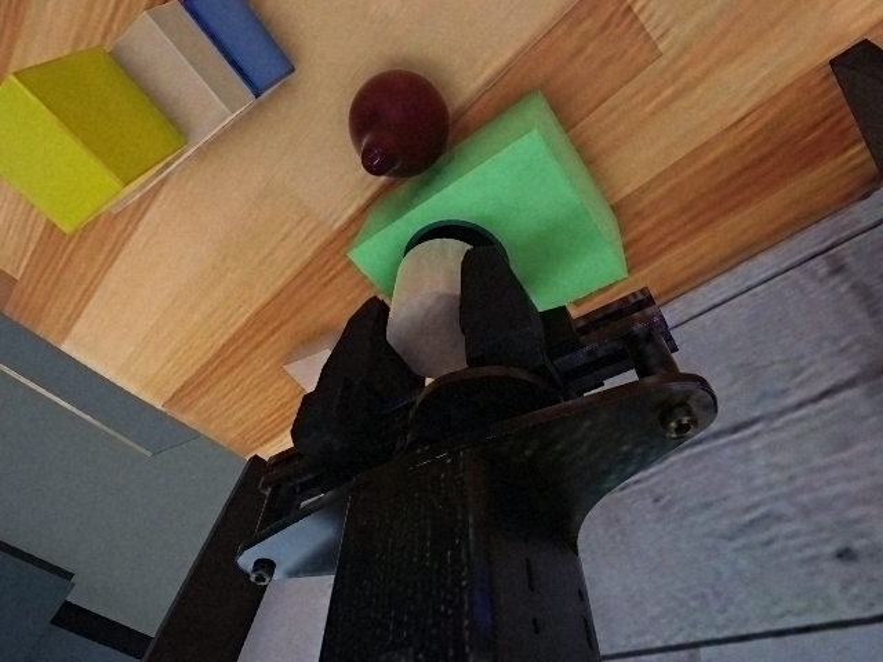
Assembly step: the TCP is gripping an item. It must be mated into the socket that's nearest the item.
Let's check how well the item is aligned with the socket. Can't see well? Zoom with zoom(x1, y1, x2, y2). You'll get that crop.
zoom(350, 200, 570, 420)
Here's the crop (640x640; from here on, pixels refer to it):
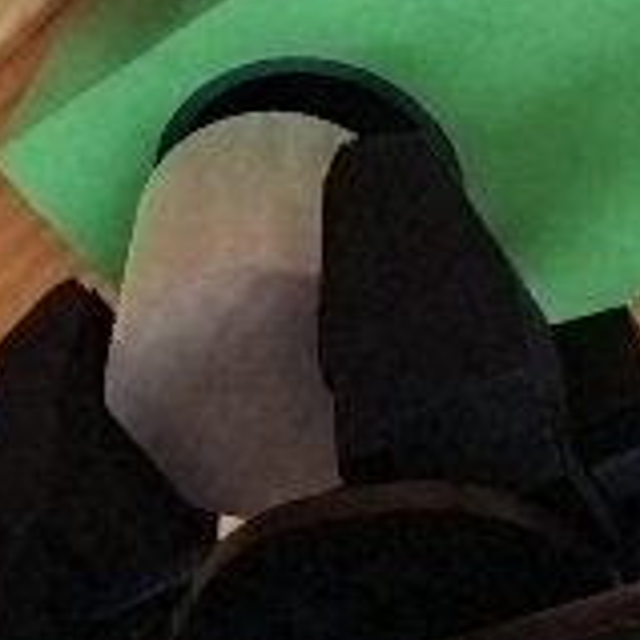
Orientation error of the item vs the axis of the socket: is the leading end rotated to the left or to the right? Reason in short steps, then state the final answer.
Leading end at (274, 233)
30 mm back along its center line: (265, 403)
If it were straight, that would be at (223, 418)
The difference has a component of 36.6 px to the right
At about 11.02 px/mm, that's 36.6 / 11.02 = 3.3 mm
Its back end leans asin(3.3 / 30) = 6° that way, so its leading end points to the left
=> left
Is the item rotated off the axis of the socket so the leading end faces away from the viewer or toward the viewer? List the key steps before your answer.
Leading end at (274, 233)
30 mm back along its center line: (265, 403)
If it were straight, that would be at (223, 418)
The difference has a component of 23.0 px toward the viewer
At about 8.07 px/mm, that's 23.0 / 8.07 = 2.9 mm
Its back end leans asin(2.9 / 30) = 6° that way, so its leading end points away from the viewer
=> away
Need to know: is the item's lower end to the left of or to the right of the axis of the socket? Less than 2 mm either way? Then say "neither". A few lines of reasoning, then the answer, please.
Leading end at (274, 233), socket at (307, 197)
Gap along the axis ≈ 7.5 mm
Pushed straight in, it lands at (285, 195)
Its miss has a component of 22.4 px to the left
Scale that way ≈ 9.09 px/mm
Offset = 22.4 / 9.09 = 2.5 mm
=> left
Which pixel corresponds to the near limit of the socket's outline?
(340, 77)
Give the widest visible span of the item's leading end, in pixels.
276 px
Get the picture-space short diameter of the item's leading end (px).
236 px
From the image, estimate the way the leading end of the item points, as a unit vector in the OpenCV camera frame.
[0.03, -0.59, 0.80]
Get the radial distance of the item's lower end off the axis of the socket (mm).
2.5 mm
